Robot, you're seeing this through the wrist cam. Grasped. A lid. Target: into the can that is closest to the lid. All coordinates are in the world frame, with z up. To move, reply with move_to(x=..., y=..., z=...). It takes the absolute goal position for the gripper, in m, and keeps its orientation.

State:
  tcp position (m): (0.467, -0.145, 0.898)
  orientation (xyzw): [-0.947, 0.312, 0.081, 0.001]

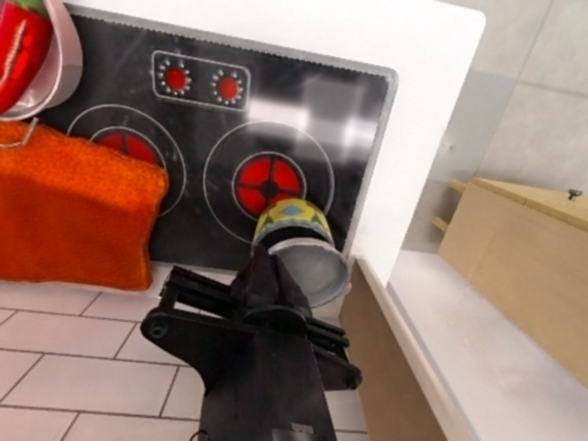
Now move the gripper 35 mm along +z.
move_to(x=0.467, y=-0.145, z=0.933)
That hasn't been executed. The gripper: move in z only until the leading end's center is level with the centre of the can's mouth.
move_to(x=0.467, y=-0.145, z=0.891)
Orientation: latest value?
[-0.947, 0.312, 0.081, 0.001]
